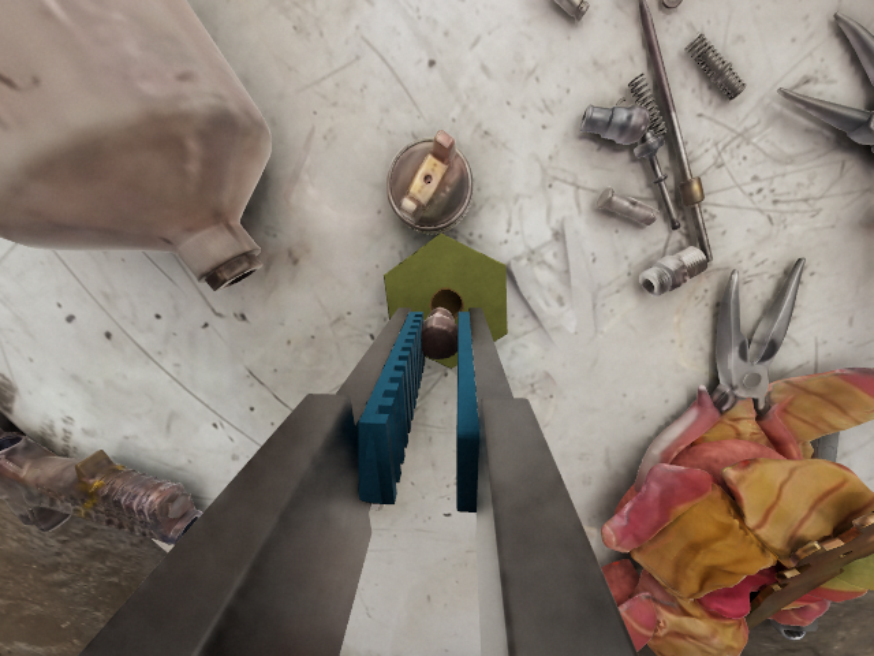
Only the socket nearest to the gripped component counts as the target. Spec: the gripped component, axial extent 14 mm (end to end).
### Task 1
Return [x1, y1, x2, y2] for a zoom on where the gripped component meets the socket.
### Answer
[370, 240, 510, 380]
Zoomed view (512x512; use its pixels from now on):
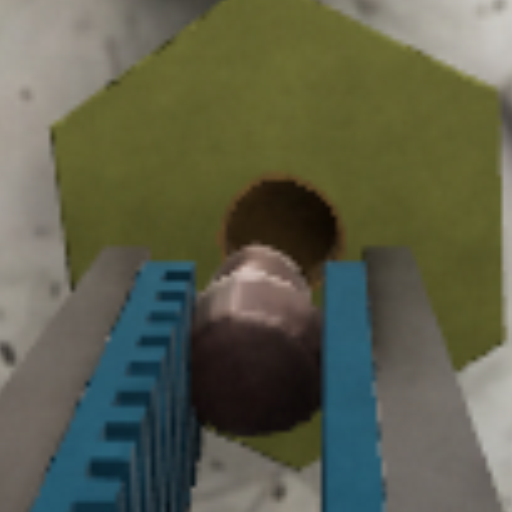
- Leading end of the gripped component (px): [259, 282]
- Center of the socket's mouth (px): [281, 237]
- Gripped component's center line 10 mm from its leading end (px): [253, 349]
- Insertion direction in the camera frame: [0.04, -0.26, 0.97]
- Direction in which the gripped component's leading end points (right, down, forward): [0.06, -0.54, 0.84]

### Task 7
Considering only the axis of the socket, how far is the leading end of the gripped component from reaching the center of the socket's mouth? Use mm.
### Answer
Can't tell exactly from nearly end-on: roughly 25 to 38 mm. A look from the side would help.
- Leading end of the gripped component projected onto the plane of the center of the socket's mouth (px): [268, 221]
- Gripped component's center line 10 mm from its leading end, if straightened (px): [255, 311]

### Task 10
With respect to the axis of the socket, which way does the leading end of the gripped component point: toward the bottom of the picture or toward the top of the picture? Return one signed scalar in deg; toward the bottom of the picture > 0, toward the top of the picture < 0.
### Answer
-18

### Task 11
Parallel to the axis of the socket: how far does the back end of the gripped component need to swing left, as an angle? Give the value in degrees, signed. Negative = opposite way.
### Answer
-1

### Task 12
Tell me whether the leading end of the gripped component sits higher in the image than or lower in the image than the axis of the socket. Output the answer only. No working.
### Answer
Higher
